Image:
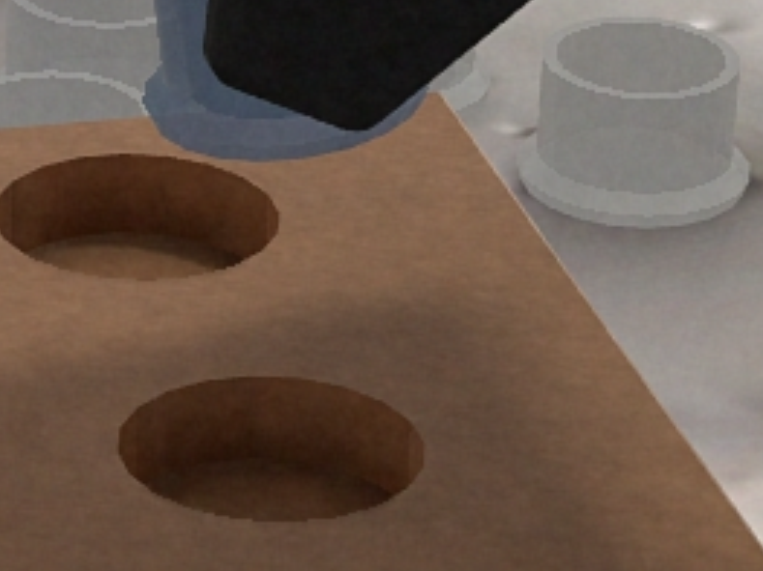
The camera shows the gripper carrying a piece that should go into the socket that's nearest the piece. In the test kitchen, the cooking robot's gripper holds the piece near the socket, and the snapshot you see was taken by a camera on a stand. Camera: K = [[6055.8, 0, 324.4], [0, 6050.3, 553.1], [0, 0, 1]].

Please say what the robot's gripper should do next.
Tilt the piece's top 8° right, pivoting on its leading end. Shift the piece 1.7 mm toward the camera. Then push it straight in.

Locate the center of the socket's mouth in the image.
(271, 447)

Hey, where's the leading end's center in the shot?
(288, 98)

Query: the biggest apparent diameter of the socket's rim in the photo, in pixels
307 px

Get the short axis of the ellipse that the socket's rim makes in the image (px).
144 px

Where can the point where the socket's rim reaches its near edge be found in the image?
(268, 521)

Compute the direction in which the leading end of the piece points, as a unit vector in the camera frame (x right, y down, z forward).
[0.10, 0.86, 0.50]

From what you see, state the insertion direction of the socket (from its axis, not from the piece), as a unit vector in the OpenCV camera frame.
[-0.04, 0.87, 0.49]

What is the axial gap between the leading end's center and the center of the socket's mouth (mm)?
30.3 mm

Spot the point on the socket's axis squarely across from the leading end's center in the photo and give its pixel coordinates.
(285, 107)

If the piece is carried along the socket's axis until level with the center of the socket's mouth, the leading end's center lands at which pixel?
(274, 437)
